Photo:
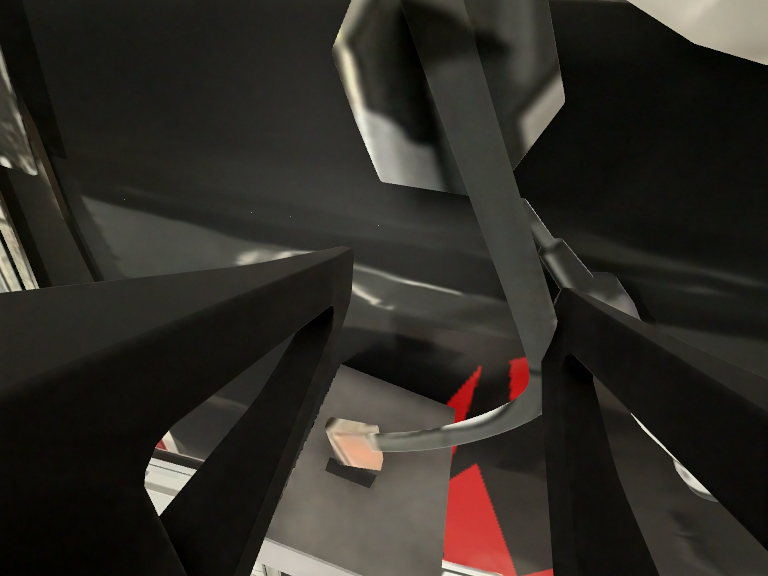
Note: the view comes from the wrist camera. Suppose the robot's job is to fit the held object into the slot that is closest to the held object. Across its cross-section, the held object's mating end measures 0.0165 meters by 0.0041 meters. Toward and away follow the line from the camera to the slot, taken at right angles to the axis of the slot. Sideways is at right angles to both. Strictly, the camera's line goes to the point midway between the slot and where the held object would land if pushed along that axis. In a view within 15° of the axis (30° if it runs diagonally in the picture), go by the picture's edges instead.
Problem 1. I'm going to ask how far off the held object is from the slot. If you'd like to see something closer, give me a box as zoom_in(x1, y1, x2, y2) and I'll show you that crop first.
zoom_in(270, 310, 480, 520)
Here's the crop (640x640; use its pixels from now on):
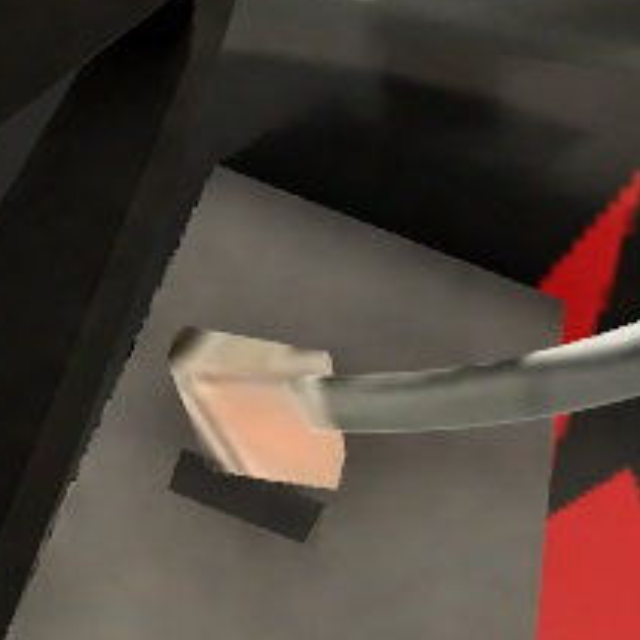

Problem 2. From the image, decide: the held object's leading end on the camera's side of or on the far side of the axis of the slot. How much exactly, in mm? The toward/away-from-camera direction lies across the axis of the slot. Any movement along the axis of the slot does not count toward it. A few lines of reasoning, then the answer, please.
Leading end at [266, 465], slot at [247, 497]
Gap along the axis ≈ 8.2 mm
Pushed straight in, it lands at [248, 501]
Its miss has a component of 3.5 px towards the camera
Scale that way ≈ 8.52 px/mm
Offset = 3.5 / 8.52 = 0.4 mm
=> 0.4 mm to the camera's side

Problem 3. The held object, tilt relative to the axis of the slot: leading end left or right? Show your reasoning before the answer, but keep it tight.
Leading end at [266, 465]
50 mm back along its center line: [276, 134]
If it were straight, that would be at [414, 169]
The difference has a component of 138.3 px left
At about 11.91 px/mm, that's 138.3 / 11.91 = 11.6 mm
Its rear end leans asin(11.6 / 50) = 13° that way, so its leading end points right
=> right
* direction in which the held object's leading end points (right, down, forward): [-0.06, 0.82, 0.57]
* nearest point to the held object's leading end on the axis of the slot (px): [265, 461]
